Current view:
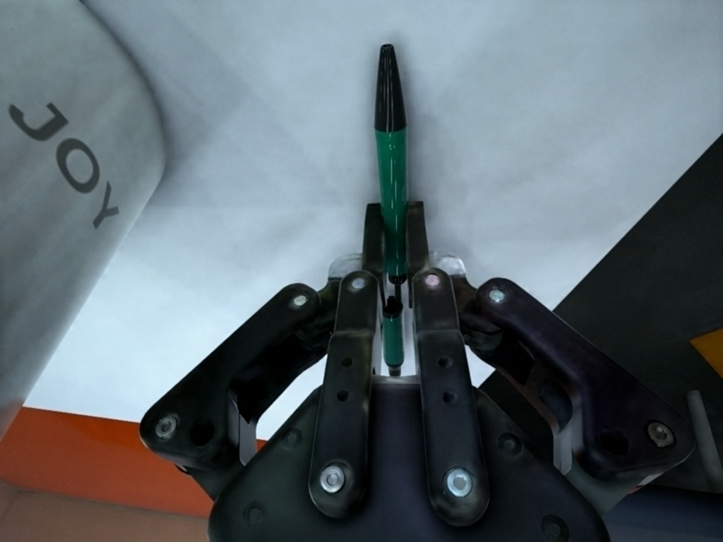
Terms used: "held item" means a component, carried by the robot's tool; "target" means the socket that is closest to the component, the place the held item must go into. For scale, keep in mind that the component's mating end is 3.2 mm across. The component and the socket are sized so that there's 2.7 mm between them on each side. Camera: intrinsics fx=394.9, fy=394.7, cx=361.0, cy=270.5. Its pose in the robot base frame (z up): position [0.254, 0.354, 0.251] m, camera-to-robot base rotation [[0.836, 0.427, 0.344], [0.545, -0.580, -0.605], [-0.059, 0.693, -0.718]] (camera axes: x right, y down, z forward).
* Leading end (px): (398, 300)
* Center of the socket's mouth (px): (391, 306)
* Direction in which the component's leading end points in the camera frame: [0.10, 0.70, 0.71]
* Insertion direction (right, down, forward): [0.09, 0.74, 0.66]
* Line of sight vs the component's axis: 40°
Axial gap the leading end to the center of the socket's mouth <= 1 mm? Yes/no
Yes
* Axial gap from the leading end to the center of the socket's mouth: 1 mm
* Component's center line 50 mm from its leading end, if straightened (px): (395, 211)
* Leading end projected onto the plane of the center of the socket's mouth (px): (398, 301)
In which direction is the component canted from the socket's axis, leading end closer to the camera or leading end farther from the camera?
Farther
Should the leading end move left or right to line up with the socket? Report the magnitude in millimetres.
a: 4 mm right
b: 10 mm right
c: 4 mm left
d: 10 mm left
c
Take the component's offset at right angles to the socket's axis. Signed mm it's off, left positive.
-4 mm
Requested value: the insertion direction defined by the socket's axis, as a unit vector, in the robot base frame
[0.62, -0.78, 0.04]
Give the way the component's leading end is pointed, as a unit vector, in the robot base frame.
[0.62, -0.78, -0.03]
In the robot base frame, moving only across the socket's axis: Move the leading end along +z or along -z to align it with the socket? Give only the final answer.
+z
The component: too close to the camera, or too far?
Too far
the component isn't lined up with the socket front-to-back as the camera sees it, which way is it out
back, away from the camera
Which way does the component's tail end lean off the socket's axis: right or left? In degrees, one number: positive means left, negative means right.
0
